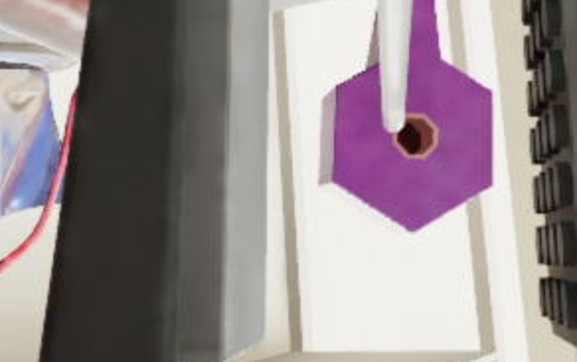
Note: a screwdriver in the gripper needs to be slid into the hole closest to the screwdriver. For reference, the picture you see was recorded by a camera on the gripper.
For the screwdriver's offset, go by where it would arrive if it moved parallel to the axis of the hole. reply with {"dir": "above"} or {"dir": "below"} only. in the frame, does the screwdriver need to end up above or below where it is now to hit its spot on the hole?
{"dir": "below"}

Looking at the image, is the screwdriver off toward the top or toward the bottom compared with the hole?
It's off toward the top of the image.

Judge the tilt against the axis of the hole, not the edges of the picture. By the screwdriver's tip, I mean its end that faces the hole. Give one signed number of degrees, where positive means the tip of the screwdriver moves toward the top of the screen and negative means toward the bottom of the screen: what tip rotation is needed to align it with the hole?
9

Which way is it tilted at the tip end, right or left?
right
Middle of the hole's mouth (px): [415, 135]
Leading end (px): [393, 123]
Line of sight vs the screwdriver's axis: 14 degrees
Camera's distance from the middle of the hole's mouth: 26.5 cm
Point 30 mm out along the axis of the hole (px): [441, 126]
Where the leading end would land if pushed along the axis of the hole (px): [385, 127]
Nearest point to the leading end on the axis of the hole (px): [425, 132]
